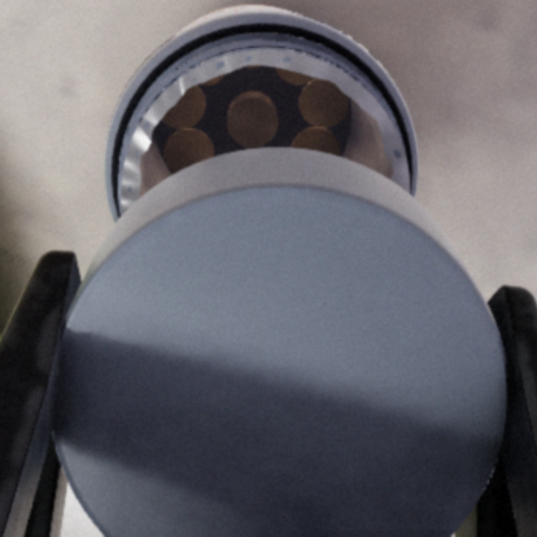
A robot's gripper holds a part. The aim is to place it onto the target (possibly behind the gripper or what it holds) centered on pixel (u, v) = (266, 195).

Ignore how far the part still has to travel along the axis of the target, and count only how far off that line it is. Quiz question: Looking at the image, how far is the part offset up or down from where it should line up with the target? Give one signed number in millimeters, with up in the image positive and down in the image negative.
-14 mm
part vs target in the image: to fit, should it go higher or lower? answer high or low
high
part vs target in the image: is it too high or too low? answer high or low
low
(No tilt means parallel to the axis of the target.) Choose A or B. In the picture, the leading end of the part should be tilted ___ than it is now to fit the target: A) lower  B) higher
A
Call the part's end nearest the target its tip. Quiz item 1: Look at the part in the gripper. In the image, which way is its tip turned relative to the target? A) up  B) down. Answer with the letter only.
A
